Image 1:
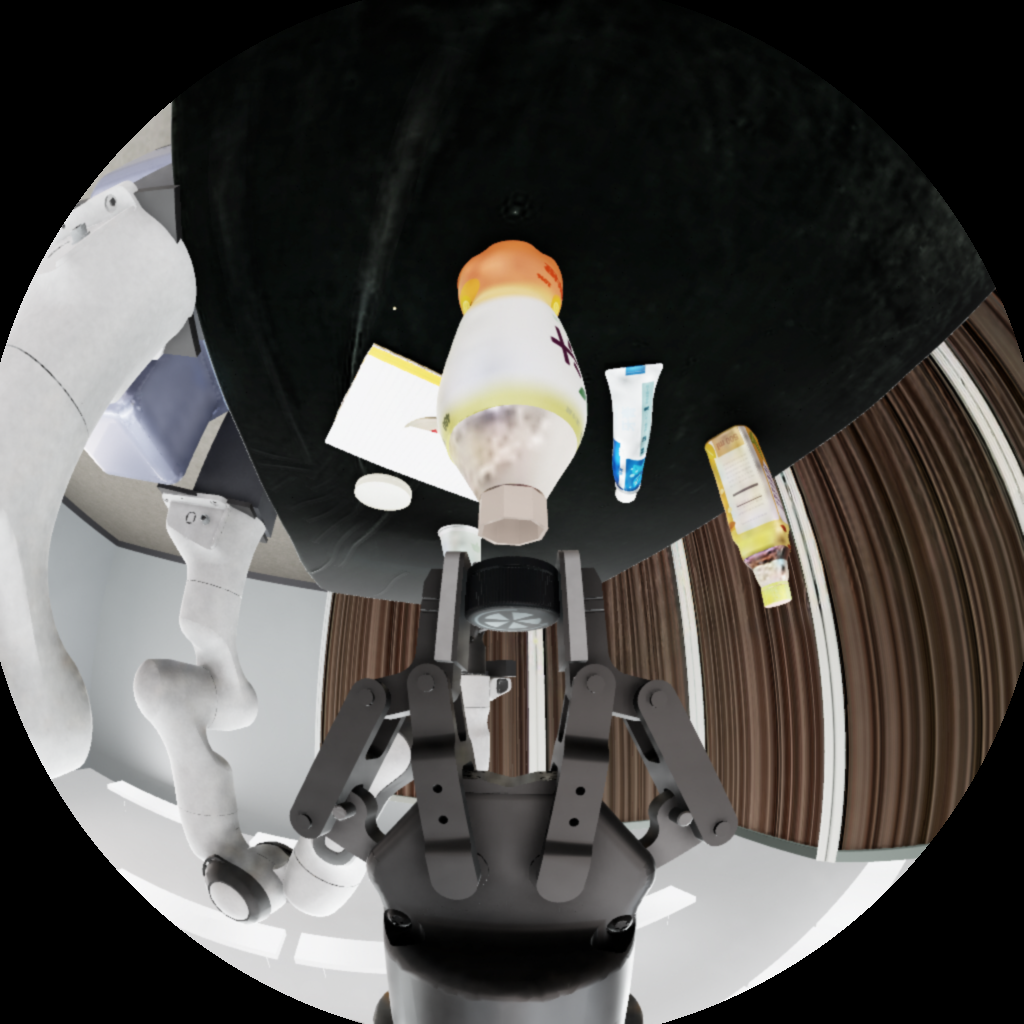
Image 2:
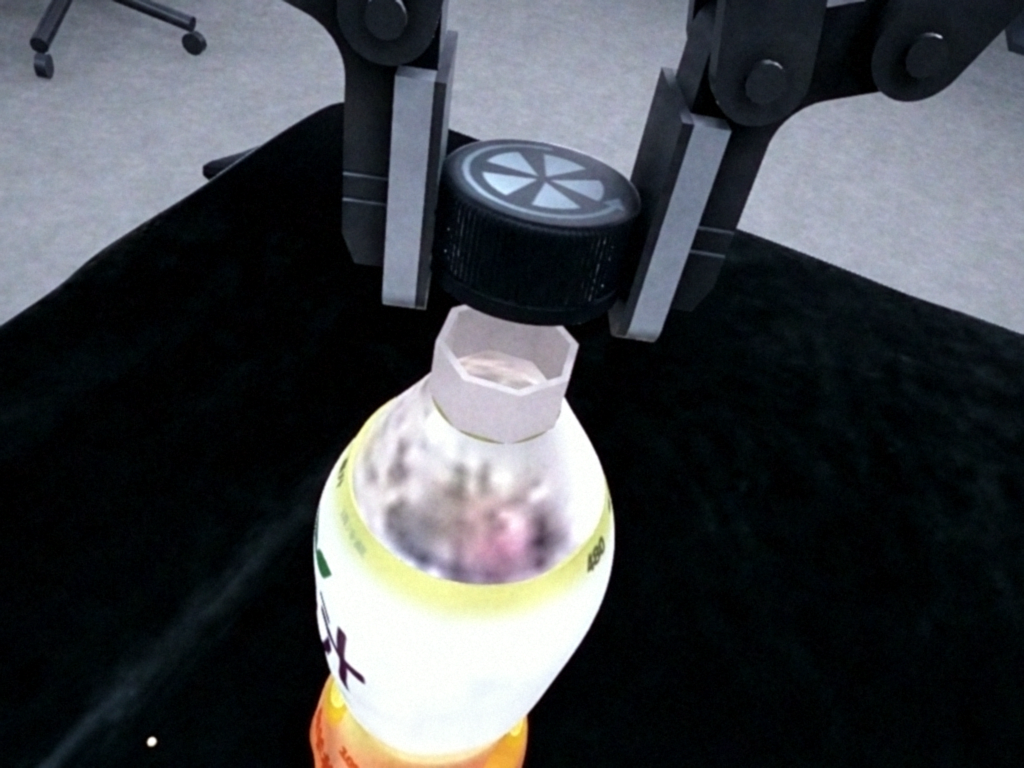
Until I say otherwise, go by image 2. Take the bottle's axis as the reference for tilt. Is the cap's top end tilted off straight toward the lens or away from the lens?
Away from the lens, 6.1 degrees.
